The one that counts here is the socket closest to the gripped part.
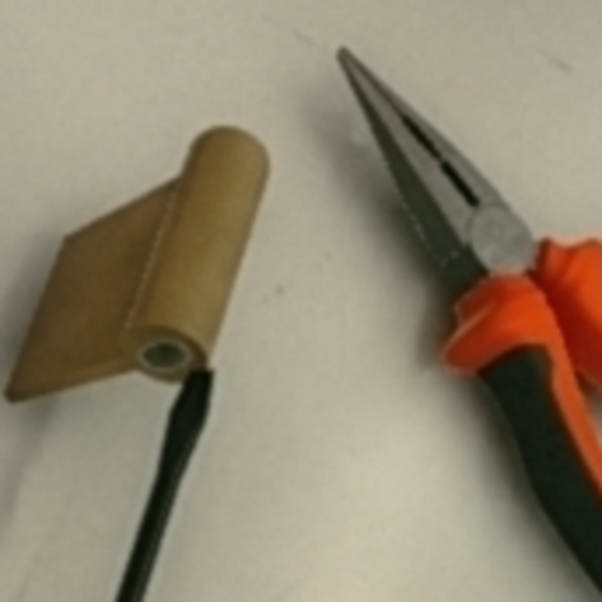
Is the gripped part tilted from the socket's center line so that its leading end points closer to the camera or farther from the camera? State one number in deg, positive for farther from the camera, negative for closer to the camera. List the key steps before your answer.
If it were straight, the gripped part would be seen about 55° from end-on
It's seen about 55° from end-on
Its back end leans 55 - 55 = 0°
Answer: 0

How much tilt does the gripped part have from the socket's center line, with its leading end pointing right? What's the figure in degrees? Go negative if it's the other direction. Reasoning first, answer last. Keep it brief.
Leading end at (202, 370)
30 mm back along its center line: (154, 522)
If it were straight, that would be at (154, 522)
The difference has a component of 0.2 px left
At about 6.02 px/mm, that's 0.2 / 6.02 = 0.0 mm
Its back end leans asin(0.0 / 30) = 0° that way
Answer: 0

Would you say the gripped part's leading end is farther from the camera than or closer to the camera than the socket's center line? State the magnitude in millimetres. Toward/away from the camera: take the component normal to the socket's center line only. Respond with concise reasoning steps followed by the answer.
Leading end at (202, 370), socket at (164, 355)
Gap along the axis ≈ 1.7 mm
Pushed straight in, it lands at (205, 362)
Its miss has a component of 6.0 px closer to the camera
Scale that way ≈ 3.51 px/mm
Offset = 6.0 / 3.51 = 1.7 mm
Answer: closer, 1.7 mm

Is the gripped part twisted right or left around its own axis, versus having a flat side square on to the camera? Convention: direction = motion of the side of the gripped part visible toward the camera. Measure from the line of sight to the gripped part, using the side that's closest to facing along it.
left
